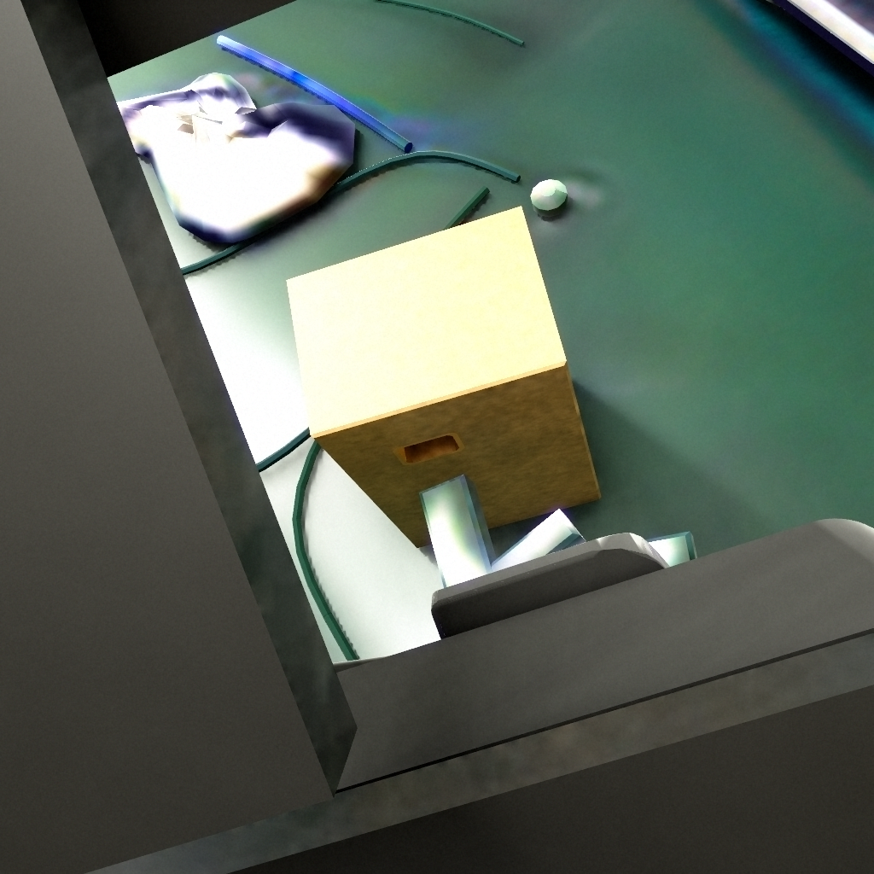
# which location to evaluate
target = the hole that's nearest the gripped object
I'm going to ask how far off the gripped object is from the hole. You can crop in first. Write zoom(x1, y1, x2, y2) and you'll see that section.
zoom(340, 390, 550, 600)
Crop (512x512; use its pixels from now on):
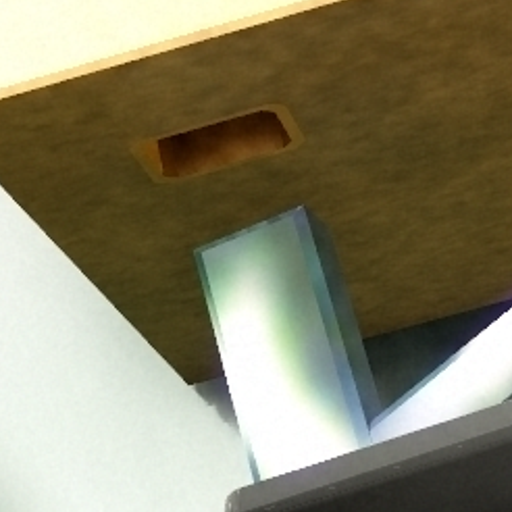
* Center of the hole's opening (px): [218, 144]
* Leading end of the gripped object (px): [261, 235]
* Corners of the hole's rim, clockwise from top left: [140, 144], [272, 107], [294, 145], [167, 180]
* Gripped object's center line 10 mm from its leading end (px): [288, 360]
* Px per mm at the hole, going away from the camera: 5.4
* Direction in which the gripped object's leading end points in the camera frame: [-0.19, -0.88, 0.44]
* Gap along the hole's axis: 7.7 mm
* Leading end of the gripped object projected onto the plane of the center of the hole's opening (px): [241, 143]
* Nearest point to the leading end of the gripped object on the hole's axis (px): [238, 237]
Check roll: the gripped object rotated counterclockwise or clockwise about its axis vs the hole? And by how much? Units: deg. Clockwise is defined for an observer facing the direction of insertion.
9° counterclockwise
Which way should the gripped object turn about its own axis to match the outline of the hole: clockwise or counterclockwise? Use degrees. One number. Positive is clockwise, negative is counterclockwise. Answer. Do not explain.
9
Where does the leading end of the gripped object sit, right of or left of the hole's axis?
Right
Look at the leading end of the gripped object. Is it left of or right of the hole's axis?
Right
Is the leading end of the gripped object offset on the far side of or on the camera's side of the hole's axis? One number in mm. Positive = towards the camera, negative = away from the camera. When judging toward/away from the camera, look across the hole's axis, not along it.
-0.5
